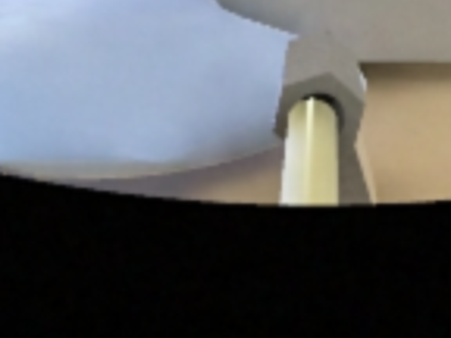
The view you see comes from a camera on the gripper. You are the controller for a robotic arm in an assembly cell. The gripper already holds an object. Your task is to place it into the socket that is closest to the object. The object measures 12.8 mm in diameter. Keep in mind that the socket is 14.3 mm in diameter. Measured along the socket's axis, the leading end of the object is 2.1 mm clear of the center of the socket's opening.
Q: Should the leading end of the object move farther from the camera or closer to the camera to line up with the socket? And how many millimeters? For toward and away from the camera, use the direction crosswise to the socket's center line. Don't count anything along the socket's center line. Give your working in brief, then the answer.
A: Leading end at (312, 120), socket at (318, 118)
Gap along the axis ≈ 2.1 mm
Pushed straight in, it lands at (312, 118)
Its miss has a component of 0.2 px farther from the camera
Scale that way ≈ 3.52 px/mm
Offset = 0.2 / 3.52 = 0.1 mm
=> Closer, 0.1 mm

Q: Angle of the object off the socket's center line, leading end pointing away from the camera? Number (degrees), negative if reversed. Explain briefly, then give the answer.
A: If it were straight, the object would be seen about 19° from end-on
It's seen about 28° from end-on
Its tail end leans 28 - 19 = 9° farther from the camera, so its leading end points closer to the camera
=> -9

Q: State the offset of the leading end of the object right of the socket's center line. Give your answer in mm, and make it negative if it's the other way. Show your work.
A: Leading end at (312, 120), socket at (318, 118)
Gap along the axis ≈ 2.1 mm
Pushed straight in, it lands at (312, 118)
Its miss has a component of 6.1 px left
Scale that way ≈ 3.72 px/mm
Offset = 6.1 / 3.72 = 1.6 mm
=> -1.6
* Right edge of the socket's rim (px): (345, 118)
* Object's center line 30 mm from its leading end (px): (309, 181)
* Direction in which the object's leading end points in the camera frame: [0.03, -0.55, 0.83]
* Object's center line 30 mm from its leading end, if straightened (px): (311, 163)
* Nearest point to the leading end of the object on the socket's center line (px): (318, 120)
